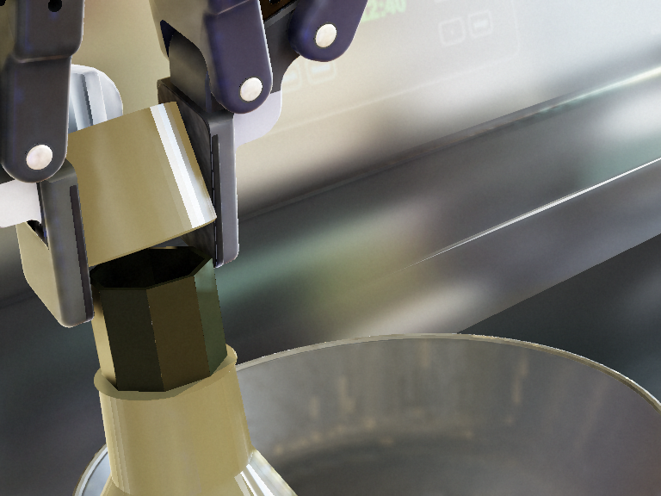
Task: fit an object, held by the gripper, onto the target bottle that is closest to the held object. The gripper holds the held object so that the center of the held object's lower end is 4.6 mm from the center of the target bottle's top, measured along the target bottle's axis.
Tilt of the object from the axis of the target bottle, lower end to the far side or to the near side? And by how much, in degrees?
near side, 15°
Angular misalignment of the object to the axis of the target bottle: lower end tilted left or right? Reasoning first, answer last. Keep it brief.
Lower end at [144, 244]
20 mm back along its center line: [110, 152]
If it were straight, that would be at [127, 151]
The difference has a component of 16.7 px left
At about 5.01 px/mm, that's 16.7 / 5.01 = 3.3 mm
Its upper end leans asin(3.3 / 20) = 9° that way, so its lower end points right
Answer: right
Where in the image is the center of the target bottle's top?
[147, 267]
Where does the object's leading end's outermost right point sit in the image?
[217, 219]
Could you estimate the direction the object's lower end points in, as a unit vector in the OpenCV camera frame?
[0.32, 0.94, 0.10]
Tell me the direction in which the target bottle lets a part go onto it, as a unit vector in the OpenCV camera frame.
[0.12, 0.94, 0.33]
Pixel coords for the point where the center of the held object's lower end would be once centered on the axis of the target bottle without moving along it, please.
[144, 246]
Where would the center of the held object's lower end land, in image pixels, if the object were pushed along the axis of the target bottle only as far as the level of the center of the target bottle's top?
[147, 266]
